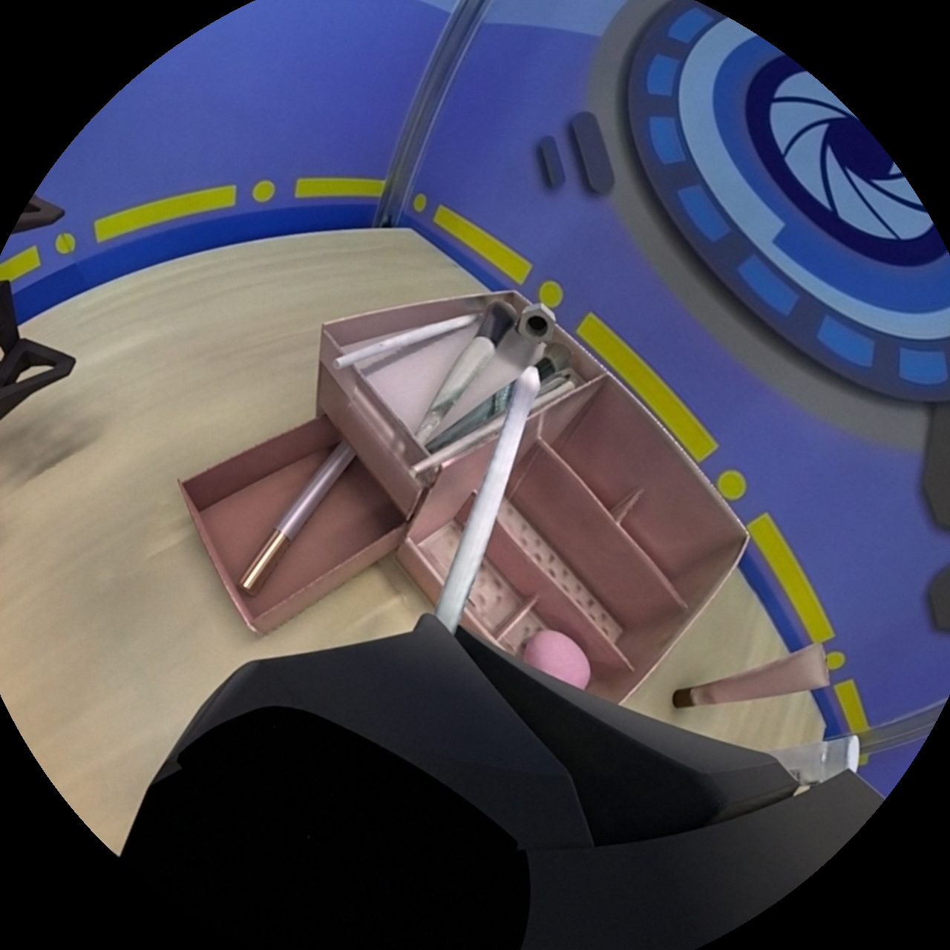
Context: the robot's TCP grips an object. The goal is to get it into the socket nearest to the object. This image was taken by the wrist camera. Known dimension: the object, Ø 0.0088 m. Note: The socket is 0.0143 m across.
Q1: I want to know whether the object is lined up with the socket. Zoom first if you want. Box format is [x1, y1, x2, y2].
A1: [480, 300, 630, 450]
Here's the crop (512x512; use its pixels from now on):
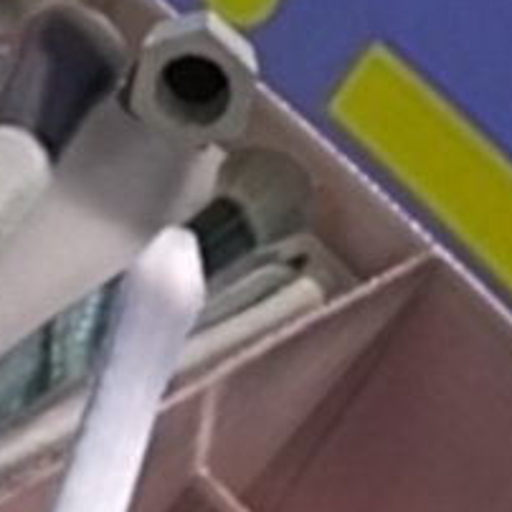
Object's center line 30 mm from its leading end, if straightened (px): (165,328)
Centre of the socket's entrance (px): (192,91)
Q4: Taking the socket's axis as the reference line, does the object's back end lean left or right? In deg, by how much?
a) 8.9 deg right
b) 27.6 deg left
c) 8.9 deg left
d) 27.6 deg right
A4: c
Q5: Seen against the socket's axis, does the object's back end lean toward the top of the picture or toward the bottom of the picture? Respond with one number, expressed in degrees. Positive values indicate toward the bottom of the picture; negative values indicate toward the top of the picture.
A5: 26.3
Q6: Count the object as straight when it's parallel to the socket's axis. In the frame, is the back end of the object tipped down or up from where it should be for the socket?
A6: down
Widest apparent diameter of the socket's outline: 80 px
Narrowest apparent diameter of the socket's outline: 74 px
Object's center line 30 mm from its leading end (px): (109,444)
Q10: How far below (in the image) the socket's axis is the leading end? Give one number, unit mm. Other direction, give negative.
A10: 3.3
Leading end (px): (178,240)
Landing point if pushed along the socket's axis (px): (196,109)
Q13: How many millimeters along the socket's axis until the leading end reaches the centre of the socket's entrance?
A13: Can't tell exactly from nearly end-on: about 87 to 110 mm. A look from the side would help.
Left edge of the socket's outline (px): (152,88)
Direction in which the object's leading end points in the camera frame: [0.31, -0.82, 0.48]
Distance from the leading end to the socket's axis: 3.4 mm
